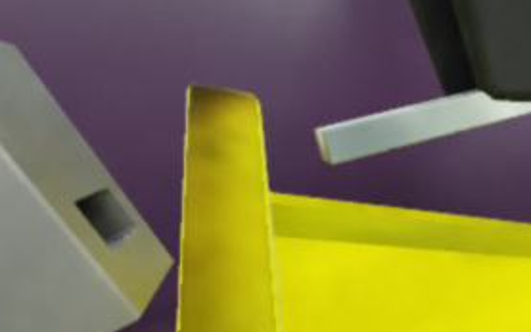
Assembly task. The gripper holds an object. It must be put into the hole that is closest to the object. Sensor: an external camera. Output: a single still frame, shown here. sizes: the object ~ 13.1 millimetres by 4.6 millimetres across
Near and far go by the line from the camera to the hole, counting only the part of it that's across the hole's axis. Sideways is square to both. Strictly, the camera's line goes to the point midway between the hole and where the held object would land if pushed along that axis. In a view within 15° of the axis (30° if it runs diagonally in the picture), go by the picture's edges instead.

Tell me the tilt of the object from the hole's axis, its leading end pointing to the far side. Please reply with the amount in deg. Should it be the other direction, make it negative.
-1
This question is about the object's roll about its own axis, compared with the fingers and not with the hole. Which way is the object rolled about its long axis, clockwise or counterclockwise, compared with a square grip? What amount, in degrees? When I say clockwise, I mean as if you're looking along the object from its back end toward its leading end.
counterclockwise, 6°
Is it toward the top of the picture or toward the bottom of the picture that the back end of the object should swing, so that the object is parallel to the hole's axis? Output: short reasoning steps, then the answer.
Leading end at (322, 145)
20 mm back along its center line: (447, 114)
If it were straight, that would be at (439, 86)
The difference has a component of 28.2 px toward the bottom of the picture
At about 7.03 px/mm, that's 28.2 / 7.03 = 4.0 mm
Its back end leans asin(4.0 / 20) = 12° that way, so its leading end points toward the top of the picture
=> up
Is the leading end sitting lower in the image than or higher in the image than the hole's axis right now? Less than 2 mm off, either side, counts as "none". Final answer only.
lower
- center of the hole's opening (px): (109, 217)
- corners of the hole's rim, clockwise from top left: (72, 202), (107, 187), (138, 229), (112, 252)
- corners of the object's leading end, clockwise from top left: (313, 129), (322, 130), (332, 164), (322, 159)
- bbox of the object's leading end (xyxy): [313, 129, 332, 164]
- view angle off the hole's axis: 73°
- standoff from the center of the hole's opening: 30.5 mm
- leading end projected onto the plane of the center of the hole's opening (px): (131, 242)
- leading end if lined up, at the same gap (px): (309, 118)
